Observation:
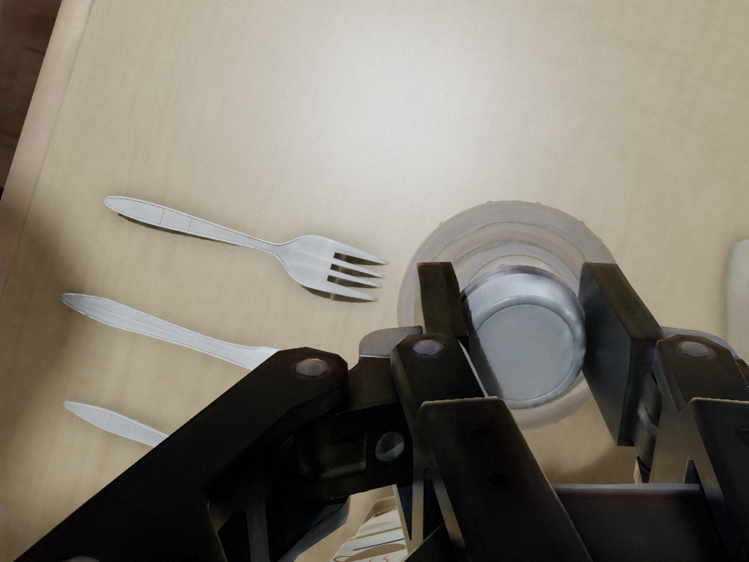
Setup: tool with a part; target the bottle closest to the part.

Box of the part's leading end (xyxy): [445, 265, 584, 394]
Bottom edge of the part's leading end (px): (511, 394)
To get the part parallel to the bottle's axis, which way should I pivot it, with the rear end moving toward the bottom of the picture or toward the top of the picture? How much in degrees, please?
22° up
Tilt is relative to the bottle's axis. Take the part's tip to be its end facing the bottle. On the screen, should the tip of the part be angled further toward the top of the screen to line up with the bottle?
No
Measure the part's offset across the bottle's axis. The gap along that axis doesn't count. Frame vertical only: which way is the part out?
Toward the bottom
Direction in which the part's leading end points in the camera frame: [0.03, -0.33, 0.94]
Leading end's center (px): (514, 331)
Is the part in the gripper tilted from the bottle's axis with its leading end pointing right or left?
Left
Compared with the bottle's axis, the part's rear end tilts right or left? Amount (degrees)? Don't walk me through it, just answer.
7° right
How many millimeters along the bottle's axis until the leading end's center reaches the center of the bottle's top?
Can't tell exactly when looking along the axis: about 0 to 17 mm. A side view would settle it.
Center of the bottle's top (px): (516, 310)
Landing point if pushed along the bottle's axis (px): (514, 331)
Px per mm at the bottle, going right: 4.5
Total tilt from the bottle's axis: 24°
